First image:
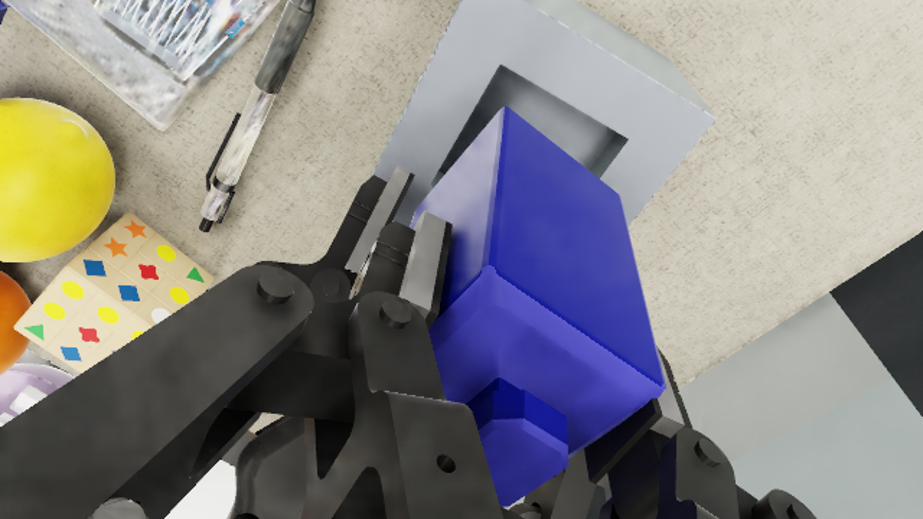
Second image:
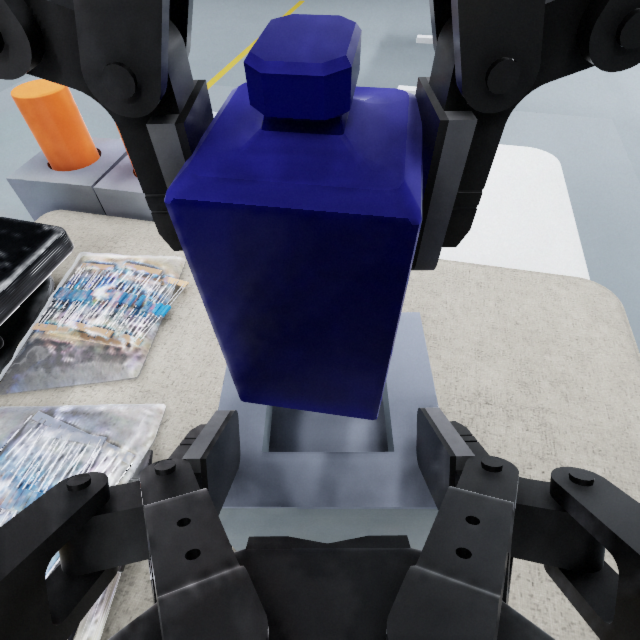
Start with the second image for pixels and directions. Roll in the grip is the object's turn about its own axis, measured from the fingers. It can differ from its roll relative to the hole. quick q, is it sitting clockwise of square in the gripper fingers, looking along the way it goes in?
yes
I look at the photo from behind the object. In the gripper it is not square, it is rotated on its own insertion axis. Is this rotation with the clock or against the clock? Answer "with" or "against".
with
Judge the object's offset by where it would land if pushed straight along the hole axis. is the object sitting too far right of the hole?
no
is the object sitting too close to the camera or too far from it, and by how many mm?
too close to the camera, 2 mm
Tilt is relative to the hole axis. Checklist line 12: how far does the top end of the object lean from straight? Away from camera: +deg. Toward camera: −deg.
-3°
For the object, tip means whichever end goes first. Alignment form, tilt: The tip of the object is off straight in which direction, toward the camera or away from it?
The tip is off straight by 3° away from the camera.
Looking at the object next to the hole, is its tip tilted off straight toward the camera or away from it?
Its tip is tilted off away from the camera.
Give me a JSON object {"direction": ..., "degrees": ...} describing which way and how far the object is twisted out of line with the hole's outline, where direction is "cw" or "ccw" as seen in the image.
{"direction": "cw", "degrees": 9}
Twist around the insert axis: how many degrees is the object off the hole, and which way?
9°, clockwise
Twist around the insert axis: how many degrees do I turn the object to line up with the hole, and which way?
9°, counterclockwise
